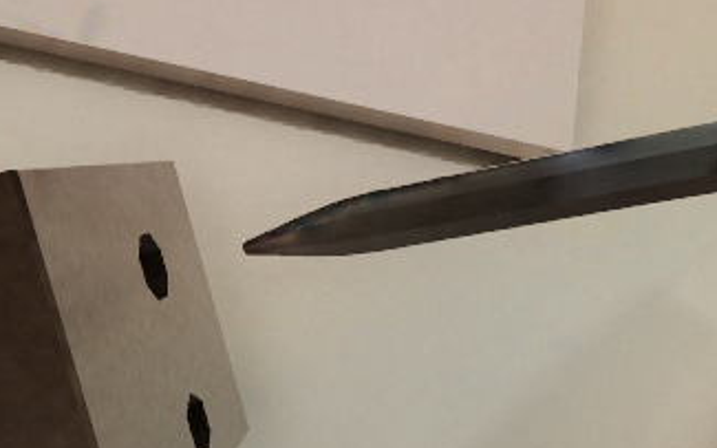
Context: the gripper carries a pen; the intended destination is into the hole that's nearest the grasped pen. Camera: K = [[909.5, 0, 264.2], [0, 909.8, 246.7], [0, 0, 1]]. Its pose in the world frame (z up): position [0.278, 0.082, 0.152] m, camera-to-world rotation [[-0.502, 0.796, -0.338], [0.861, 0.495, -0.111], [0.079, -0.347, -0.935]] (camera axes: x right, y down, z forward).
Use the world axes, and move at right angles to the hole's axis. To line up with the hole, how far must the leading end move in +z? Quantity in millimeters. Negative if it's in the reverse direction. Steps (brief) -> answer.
Move down in the image ≈ -0.8 mm, along [0.64, 0.70, -0.32]
Move away from the camera ≈ -2.7 mm, along [-0.48, 0.04, -0.88]
z: -0.8 × -0.32 + -2.7 × -0.88 = 2.6 mm
=> 2.6
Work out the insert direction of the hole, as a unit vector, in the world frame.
[0.60, -0.71, -0.36]
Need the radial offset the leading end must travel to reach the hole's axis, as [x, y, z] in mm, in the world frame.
[0.8, -0.6, 2.6]
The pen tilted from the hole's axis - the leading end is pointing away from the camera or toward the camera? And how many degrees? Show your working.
If it were straight, the pen would be seen about 76° from end-on
It's seen about 66° from end-on
Its back end leans 76 - 66 = 10° toward the camera, so its leading end points away from the camera
=> away, 10°
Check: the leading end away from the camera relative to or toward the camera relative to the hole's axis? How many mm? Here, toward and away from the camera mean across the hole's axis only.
away, 2.7 mm
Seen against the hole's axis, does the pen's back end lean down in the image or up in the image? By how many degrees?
down, 3°
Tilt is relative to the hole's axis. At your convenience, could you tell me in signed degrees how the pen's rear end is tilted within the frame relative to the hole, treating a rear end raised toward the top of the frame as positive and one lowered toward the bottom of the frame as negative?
-3°
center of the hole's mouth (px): x=153, y=266
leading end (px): x=243, y=248
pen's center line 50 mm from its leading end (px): x=660, y=162
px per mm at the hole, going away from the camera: 2.6
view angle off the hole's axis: 71°
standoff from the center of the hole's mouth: 11.4 mm
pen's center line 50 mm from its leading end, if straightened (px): x=646, y=141
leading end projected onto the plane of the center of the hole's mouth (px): x=162, y=270
